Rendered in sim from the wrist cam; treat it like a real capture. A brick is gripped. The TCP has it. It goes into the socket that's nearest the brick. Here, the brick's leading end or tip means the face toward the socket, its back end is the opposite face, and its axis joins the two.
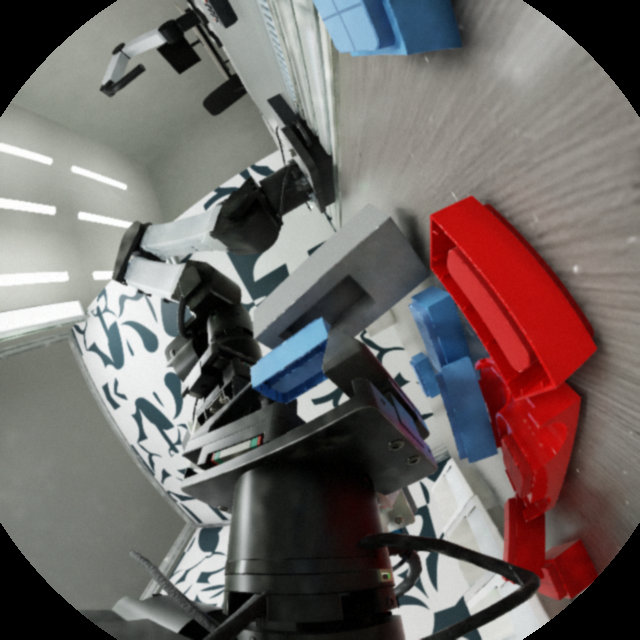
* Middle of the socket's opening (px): (327, 319)
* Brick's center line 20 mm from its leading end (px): (301, 371)
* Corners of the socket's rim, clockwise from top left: (277, 336), (348, 273), (376, 302), (310, 356)
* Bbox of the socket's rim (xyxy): [277, 273, 376, 356]
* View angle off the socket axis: 40.1°
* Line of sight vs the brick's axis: 45.5°
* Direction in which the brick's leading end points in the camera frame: [-0.21, -0.61, 0.76]
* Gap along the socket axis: 6.9 mm
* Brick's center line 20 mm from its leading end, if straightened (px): (301, 370)
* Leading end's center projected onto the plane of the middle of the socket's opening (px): (295, 343)
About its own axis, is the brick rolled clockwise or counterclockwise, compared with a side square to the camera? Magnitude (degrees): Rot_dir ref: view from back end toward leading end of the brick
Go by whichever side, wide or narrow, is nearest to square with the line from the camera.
Counterclockwise, 30.9°
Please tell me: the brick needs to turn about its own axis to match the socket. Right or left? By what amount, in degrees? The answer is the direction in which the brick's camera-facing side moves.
Left, 6.2°
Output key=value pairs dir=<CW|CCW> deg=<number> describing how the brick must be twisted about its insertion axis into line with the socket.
dir=CCW deg=6.2
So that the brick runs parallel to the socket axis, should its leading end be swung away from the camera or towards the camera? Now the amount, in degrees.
Away, 0.6°
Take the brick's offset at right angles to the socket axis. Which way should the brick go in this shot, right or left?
It should go right.
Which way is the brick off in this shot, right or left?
It's off to the left.
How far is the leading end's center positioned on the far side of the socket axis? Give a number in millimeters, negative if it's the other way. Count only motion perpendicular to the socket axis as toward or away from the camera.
14.4
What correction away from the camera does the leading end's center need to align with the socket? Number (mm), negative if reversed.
-14.4
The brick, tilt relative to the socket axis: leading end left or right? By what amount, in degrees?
Left, 0.5°
